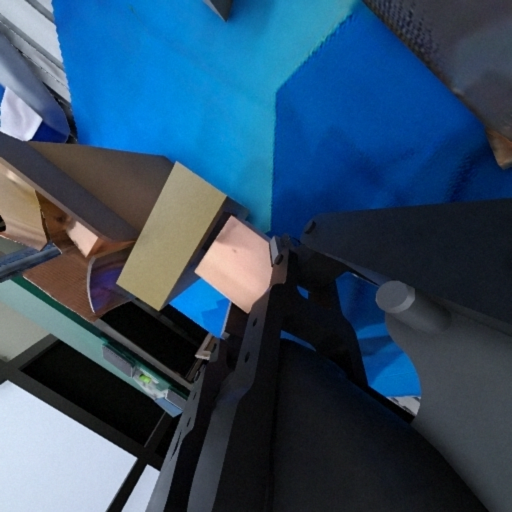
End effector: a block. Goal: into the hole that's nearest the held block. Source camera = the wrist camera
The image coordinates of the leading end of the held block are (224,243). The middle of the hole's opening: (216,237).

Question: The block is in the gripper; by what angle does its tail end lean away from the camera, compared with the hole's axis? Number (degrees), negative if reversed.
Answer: -5
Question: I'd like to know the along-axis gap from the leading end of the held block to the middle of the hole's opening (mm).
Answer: 10 mm
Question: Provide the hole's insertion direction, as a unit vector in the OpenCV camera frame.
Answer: [-0.83, -0.56, -0.04]
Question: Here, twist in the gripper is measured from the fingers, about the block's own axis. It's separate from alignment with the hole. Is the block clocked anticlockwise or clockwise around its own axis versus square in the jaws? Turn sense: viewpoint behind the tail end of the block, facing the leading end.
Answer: clockwise
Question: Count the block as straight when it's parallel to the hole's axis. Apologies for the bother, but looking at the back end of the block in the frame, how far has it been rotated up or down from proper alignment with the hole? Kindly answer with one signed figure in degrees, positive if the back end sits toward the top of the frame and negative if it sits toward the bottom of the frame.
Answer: -3°
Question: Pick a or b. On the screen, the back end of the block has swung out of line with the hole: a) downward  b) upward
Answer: a
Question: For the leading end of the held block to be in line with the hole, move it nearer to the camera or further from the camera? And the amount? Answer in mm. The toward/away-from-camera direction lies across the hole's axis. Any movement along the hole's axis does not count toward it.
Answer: Unclear from this view: probably between 3 mm further and 21 mm further. I'd look again from closer, or from another side.
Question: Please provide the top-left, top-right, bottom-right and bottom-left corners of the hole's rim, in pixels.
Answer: (223,211), (237,214), (212,255), (189,267)
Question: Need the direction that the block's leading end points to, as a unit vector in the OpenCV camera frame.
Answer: [-0.80, -0.60, 0.06]
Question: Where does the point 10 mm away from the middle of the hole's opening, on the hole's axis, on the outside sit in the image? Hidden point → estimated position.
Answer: (226,244)
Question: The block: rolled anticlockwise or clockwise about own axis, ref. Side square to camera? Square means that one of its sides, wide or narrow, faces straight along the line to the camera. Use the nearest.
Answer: anticlockwise
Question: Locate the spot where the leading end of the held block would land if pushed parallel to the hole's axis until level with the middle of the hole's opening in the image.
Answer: (214,236)
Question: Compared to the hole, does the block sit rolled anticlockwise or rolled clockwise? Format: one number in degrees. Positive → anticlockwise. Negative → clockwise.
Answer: -1
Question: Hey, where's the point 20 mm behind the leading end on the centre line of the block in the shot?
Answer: (243,257)
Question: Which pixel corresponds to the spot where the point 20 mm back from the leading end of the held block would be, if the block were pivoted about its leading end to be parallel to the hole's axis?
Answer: (244,256)
